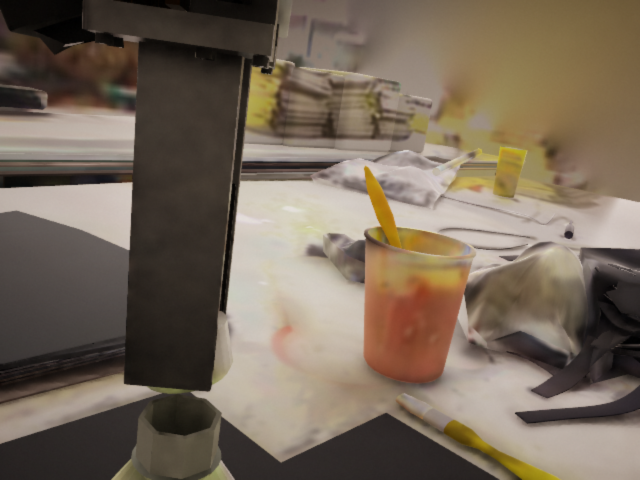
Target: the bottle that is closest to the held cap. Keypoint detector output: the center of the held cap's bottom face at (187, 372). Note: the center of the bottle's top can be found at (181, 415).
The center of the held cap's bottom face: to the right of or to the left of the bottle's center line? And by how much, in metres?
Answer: 0.0004 m right

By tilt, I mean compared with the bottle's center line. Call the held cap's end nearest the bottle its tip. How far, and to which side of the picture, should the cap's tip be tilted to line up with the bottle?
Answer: 12° to the left

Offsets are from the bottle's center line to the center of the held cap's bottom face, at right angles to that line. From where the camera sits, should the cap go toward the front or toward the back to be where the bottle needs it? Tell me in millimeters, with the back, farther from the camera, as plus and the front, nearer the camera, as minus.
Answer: -14.4 mm

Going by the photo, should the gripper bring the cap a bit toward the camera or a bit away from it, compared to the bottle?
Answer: A bit toward the camera, 14.4 mm.

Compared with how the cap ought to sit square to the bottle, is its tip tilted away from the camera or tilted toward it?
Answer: Toward it

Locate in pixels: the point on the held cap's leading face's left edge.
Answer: (141, 378)

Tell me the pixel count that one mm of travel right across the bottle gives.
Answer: 3.5

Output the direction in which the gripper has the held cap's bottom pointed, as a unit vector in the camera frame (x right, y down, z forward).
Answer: [0.06, 0.97, 0.24]

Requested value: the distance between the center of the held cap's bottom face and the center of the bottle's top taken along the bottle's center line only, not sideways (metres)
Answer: 0.0060

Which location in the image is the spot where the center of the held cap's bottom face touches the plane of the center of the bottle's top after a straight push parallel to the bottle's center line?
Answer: (185, 389)
